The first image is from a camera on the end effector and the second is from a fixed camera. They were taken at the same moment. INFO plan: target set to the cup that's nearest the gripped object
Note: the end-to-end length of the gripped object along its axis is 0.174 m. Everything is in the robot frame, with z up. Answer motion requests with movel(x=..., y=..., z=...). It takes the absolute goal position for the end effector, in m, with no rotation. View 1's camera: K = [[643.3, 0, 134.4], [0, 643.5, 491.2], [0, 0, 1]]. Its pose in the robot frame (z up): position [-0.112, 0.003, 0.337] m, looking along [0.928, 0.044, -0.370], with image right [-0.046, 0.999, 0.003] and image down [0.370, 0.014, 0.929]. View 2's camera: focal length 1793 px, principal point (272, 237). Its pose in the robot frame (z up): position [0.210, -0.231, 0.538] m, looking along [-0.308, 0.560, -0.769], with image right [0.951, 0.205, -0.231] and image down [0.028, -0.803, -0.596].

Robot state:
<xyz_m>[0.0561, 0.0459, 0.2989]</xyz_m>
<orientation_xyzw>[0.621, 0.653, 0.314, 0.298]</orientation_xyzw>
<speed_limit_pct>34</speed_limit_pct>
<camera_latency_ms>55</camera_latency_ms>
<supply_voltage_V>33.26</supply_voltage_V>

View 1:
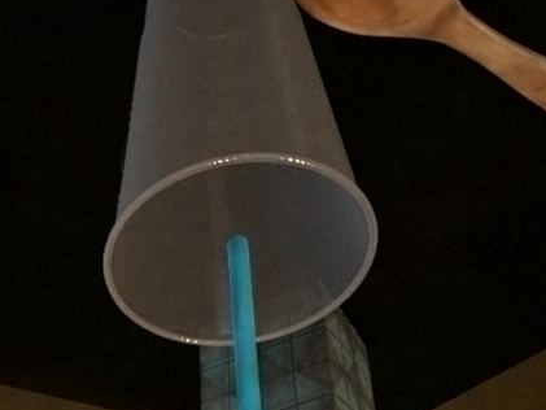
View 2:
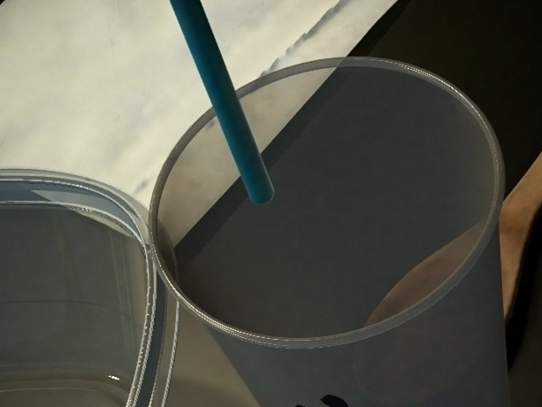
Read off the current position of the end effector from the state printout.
[0.0561, 0.0459, 0.2989]

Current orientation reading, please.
[0.621, 0.653, 0.314, 0.298]

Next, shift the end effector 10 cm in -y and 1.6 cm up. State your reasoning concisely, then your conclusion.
Now at [0.0561, 0.0459, 0.2989]
Move by [0.0000, -0.1000, 0.0160]
x: 0.0561 + 0.0000 = 0.0561
y: 0.0459 - 0.1000 = -0.0541
z: 0.2989 + 0.0160 = 0.3149
Final answer: movel(x=0.0561, y=-0.0541, z=0.3149)
